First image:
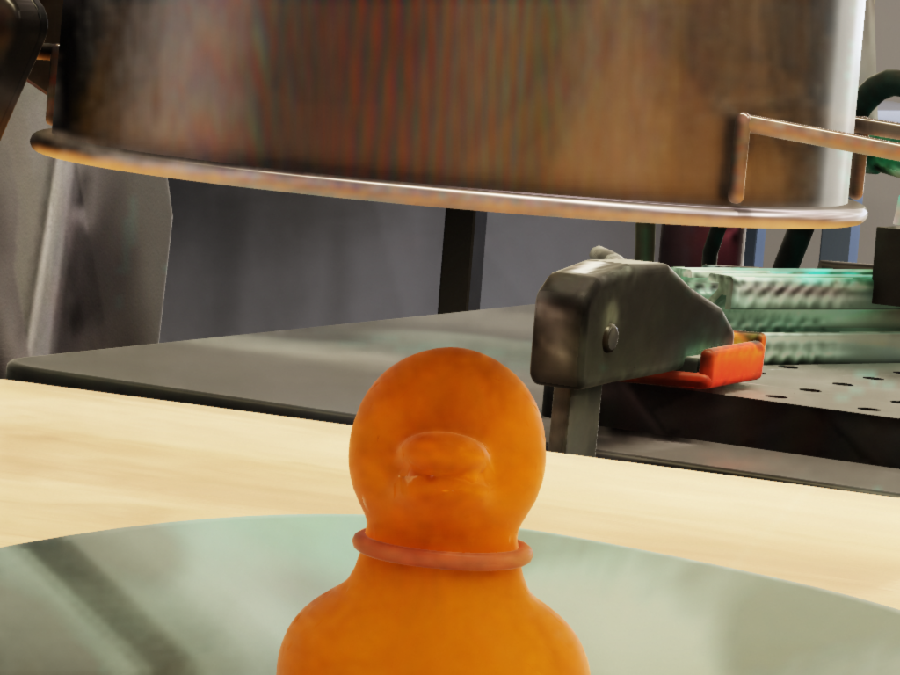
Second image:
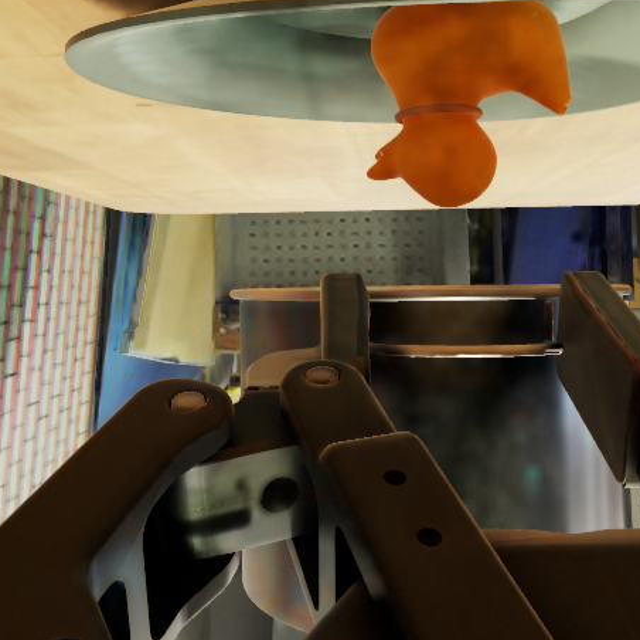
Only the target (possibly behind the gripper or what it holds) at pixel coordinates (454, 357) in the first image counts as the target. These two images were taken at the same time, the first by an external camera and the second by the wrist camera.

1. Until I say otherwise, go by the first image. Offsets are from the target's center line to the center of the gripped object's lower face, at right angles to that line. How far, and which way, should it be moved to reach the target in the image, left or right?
2 mm right

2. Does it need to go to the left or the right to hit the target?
right

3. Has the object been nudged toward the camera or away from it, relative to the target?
Toward it

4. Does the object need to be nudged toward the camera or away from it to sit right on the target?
Away from it

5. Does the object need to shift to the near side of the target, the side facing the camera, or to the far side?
far
